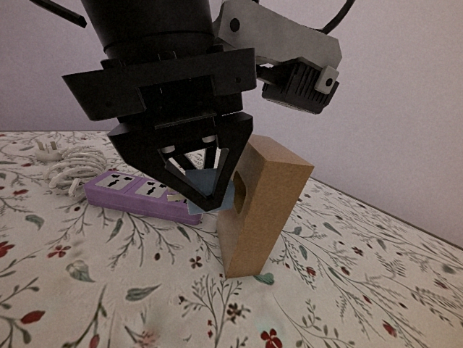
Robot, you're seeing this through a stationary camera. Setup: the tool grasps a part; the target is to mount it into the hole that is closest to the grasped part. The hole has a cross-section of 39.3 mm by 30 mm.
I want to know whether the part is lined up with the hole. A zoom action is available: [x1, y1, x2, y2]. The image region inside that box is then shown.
[130, 130, 250, 250]
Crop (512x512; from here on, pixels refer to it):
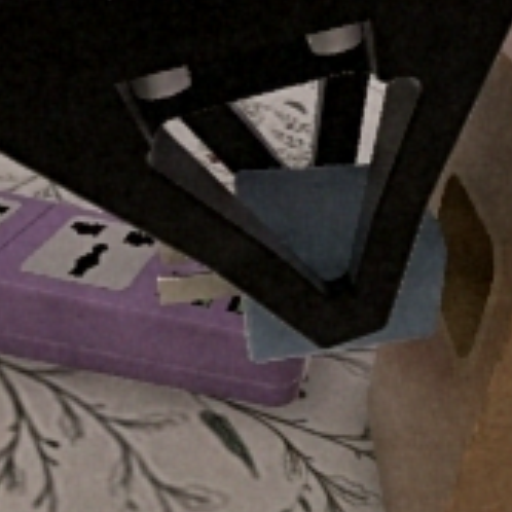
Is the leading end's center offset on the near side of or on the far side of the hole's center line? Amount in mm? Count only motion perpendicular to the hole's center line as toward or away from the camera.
Far side, 6.3 mm
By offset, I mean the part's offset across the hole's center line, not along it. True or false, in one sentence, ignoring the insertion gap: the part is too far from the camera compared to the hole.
True, it is too far from the camera.
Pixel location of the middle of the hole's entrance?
(456, 261)
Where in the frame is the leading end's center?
(416, 245)
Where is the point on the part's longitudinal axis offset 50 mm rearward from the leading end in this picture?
(185, 268)
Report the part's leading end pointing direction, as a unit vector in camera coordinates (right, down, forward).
[0.94, -0.07, 0.33]
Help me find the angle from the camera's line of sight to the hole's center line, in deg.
70°
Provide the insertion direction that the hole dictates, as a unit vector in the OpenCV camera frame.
[0.95, 0.08, 0.29]
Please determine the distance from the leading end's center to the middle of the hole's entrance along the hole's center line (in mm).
7.7 mm
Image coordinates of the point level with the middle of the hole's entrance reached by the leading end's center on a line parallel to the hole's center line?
(448, 247)
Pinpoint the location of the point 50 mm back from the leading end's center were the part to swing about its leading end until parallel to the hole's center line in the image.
(186, 231)
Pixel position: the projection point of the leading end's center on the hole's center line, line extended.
(423, 259)
